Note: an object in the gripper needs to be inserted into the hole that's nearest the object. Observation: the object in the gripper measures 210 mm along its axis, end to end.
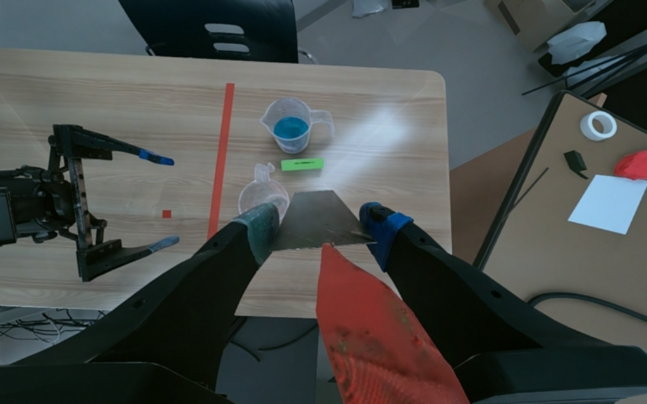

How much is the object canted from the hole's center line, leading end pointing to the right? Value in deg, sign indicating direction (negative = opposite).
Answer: 1
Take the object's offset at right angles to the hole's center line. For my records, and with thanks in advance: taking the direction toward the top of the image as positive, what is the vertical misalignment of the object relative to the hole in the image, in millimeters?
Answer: -15 mm
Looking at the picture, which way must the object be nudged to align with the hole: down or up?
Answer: Up
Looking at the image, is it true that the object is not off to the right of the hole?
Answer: No
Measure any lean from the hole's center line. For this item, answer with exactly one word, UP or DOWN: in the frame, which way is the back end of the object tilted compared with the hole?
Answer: UP
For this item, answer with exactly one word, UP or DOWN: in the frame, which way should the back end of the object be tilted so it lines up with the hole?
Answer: DOWN
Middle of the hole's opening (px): [304, 162]
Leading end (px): [313, 191]
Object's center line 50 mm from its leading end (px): [316, 199]
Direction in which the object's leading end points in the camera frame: [-0.10, -0.19, 0.98]
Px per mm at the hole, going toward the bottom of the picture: 0.5
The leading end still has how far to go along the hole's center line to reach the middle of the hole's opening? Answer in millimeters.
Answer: Unclear from nearly end-on: roughly 189 to 234 mm. A side view would help.
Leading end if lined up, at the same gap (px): [308, 178]
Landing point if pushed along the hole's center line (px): [307, 169]
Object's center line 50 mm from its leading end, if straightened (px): [317, 203]
